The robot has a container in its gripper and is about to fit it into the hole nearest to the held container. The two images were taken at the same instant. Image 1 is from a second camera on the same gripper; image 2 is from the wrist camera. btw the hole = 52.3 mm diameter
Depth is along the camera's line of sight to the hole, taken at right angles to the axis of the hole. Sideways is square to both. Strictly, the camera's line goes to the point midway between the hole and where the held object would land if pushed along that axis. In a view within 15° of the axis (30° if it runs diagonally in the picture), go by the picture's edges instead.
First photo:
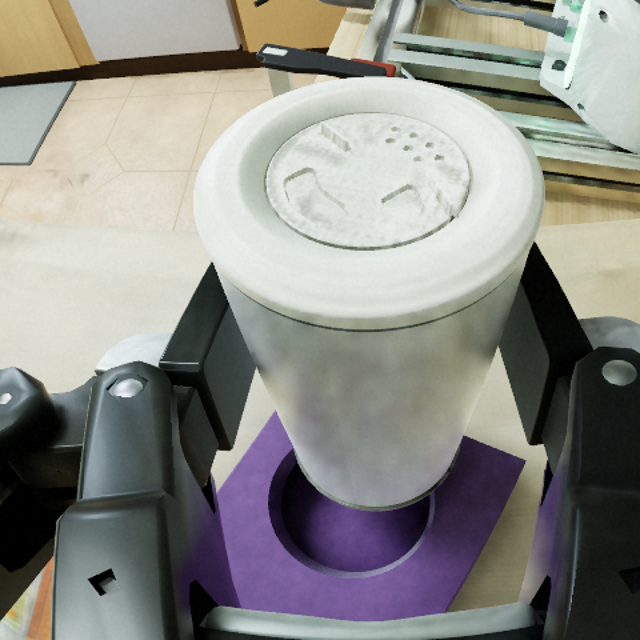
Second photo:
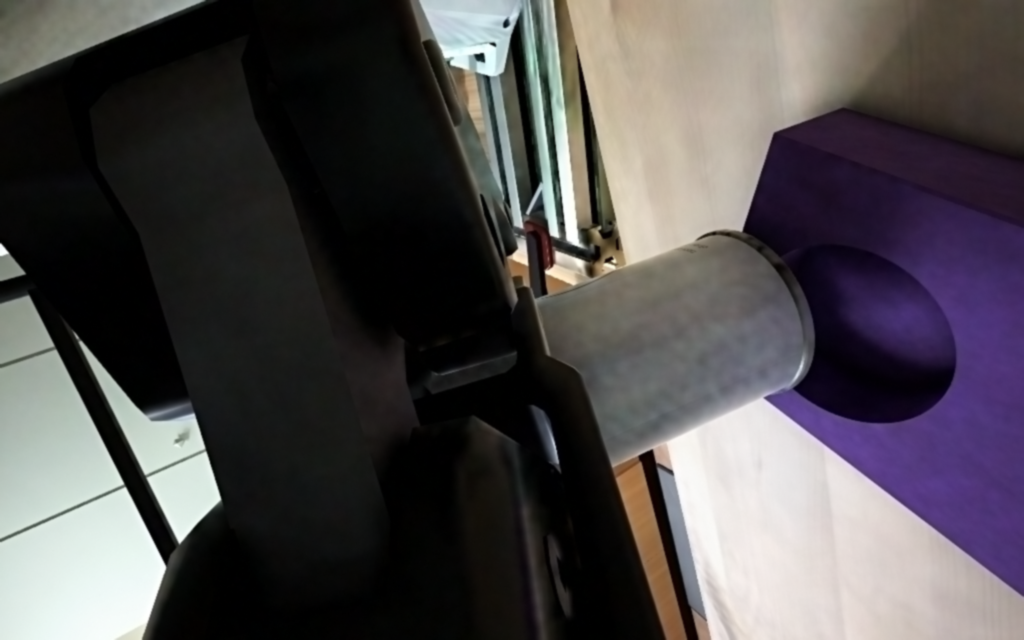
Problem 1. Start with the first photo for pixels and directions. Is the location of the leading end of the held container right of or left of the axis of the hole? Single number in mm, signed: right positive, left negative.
8.7
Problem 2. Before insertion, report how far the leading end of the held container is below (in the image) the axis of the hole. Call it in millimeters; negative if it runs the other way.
-21.8
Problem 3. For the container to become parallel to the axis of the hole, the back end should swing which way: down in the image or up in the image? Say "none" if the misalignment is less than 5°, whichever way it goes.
Down
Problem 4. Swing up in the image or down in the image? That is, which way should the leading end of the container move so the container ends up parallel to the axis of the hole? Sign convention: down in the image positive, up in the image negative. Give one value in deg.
-10
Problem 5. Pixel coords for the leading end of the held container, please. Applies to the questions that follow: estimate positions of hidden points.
[376, 433]
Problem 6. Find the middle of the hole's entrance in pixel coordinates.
[350, 502]
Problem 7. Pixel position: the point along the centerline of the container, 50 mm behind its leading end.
[374, 362]
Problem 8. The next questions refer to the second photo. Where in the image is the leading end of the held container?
[740, 311]
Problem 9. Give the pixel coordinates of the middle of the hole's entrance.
[837, 335]
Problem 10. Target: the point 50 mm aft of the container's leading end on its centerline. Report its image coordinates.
[595, 371]
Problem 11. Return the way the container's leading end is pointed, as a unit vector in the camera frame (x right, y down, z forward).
[0.91, -0.34, 0.22]
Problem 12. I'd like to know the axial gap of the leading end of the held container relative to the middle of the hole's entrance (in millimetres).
9.4 mm
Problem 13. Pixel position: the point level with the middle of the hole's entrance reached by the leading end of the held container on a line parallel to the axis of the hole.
[761, 300]
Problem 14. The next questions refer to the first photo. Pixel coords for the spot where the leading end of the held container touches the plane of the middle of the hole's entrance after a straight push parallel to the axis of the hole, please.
[377, 438]
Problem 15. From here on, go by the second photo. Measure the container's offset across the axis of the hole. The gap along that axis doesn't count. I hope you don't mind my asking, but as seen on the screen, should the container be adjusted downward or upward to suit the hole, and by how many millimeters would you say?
Downward, 19.3 mm
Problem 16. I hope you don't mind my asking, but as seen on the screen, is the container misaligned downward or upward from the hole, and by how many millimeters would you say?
Upward, 19.3 mm
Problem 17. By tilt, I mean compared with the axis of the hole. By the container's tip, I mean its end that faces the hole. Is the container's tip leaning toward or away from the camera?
It's leaning toward the camera.
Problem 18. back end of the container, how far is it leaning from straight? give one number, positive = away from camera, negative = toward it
+8°
